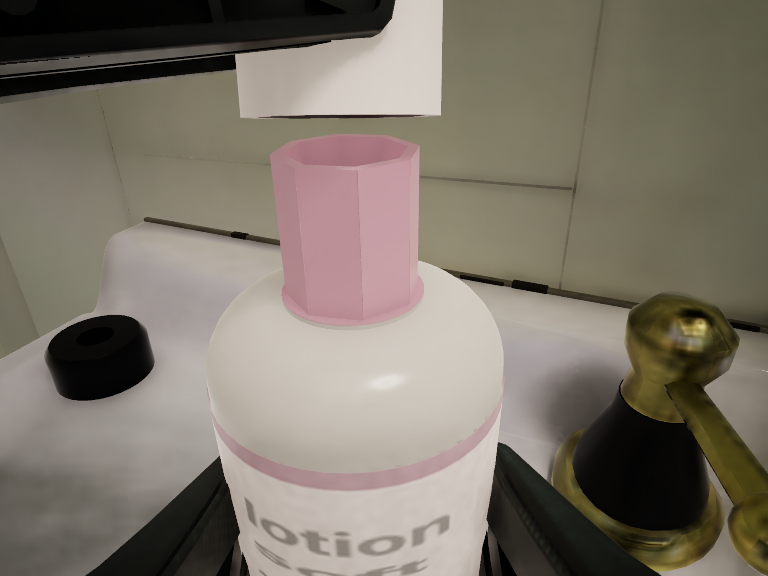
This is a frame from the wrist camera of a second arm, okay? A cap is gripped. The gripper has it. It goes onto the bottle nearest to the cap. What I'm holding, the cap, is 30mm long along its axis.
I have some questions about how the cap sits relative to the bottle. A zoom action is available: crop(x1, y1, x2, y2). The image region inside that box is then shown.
crop(200, 0, 510, 310)
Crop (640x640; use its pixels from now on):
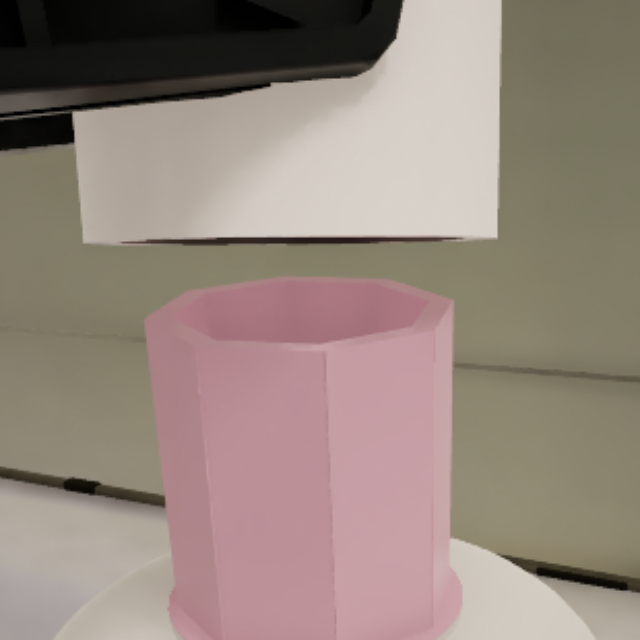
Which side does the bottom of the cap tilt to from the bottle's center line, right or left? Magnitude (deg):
left, 1.4°
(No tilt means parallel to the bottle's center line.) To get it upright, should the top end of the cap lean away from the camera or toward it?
toward
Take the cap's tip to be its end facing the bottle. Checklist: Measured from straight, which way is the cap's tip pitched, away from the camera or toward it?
The tip is pitched 11.4° toward the camera.
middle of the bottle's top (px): (299, 308)
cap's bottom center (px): (292, 241)
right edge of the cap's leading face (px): (494, 238)
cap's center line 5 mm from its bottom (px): (289, 148)
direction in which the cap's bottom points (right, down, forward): [0.01, 0.96, 0.29]
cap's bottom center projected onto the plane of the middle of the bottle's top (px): (296, 309)
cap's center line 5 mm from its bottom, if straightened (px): (287, 148)
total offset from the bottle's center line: 0 mm
